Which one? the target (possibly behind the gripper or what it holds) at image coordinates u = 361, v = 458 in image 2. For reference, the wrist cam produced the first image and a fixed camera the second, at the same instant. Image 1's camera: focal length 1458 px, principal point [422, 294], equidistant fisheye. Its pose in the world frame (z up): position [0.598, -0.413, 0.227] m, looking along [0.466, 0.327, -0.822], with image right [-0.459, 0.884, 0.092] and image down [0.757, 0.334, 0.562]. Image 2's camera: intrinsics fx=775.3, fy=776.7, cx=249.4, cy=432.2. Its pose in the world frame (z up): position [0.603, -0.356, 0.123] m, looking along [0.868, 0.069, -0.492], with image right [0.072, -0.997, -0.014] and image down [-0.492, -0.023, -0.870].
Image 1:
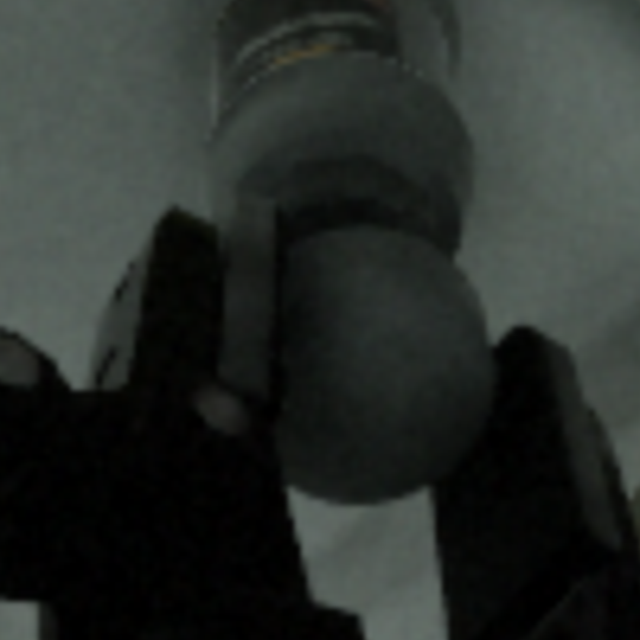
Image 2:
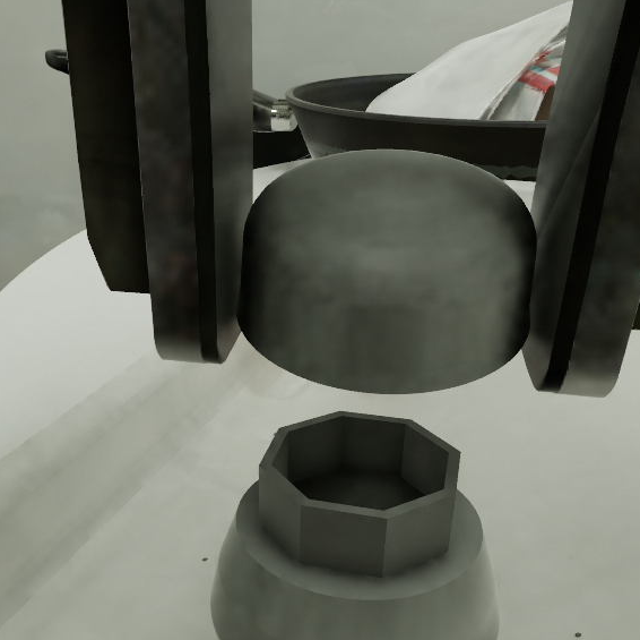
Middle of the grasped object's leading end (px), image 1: [354, 354]
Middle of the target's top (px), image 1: [346, 269]
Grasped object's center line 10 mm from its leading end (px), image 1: [368, 395]
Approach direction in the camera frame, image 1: [-0.09, -0.56, 0.82]
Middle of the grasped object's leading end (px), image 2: [380, 304]
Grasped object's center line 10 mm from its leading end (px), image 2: [388, 217]
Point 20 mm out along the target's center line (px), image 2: [371, 302]
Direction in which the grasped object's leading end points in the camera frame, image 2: [0.03, 0.75, 0.66]
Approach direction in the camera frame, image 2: [0.01, 0.87, 0.49]
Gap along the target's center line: 20.4 mm
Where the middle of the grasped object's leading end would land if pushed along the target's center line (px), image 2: [368, 465]
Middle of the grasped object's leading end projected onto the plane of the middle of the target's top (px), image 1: [345, 257]
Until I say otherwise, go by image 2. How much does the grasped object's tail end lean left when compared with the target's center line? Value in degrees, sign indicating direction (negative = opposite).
-1
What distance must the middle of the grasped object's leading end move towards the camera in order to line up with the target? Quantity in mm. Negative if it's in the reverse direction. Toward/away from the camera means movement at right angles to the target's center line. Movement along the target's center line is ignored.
-1.5
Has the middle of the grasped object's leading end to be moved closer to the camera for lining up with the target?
No
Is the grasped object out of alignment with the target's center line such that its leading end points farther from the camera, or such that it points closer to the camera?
Farther
